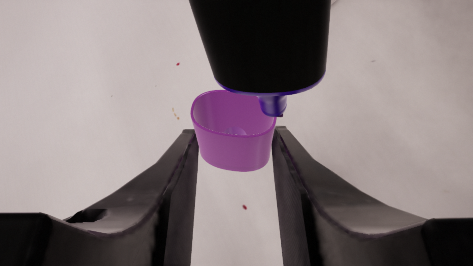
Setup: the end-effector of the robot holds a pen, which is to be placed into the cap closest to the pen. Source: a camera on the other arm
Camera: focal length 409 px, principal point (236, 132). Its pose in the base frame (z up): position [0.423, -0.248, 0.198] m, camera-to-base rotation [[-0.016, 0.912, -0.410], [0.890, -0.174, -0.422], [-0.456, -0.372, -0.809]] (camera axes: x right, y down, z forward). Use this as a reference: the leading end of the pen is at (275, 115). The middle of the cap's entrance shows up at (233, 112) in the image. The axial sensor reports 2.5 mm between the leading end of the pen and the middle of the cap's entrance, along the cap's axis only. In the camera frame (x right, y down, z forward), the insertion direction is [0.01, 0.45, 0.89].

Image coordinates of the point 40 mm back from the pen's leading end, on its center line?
(264, 29)
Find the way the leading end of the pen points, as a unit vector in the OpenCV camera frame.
[0.15, 0.43, 0.89]
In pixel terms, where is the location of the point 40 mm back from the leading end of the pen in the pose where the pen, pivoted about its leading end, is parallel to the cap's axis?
(289, 25)
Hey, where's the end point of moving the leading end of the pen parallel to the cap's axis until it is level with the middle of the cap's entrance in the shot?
(274, 119)
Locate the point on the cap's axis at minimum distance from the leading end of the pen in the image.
(233, 108)
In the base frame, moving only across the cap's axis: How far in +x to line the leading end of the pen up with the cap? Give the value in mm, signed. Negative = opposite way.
-2
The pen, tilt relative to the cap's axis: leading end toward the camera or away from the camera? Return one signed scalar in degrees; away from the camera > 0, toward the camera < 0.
1.4
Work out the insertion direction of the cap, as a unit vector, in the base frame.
[0.04, -0.44, -0.90]
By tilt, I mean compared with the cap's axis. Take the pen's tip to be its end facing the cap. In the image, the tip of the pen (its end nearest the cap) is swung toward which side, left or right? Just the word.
right
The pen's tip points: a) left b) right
b
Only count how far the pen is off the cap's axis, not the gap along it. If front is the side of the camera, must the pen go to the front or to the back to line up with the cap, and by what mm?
To the back, 2 mm.
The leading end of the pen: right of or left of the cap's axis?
Right
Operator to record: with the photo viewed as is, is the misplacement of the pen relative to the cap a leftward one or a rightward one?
Rightward
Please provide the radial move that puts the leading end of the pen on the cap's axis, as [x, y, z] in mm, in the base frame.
[-2.4, -11.5, 5.6]
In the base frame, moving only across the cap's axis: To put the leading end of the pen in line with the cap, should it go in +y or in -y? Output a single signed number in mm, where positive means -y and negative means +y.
11
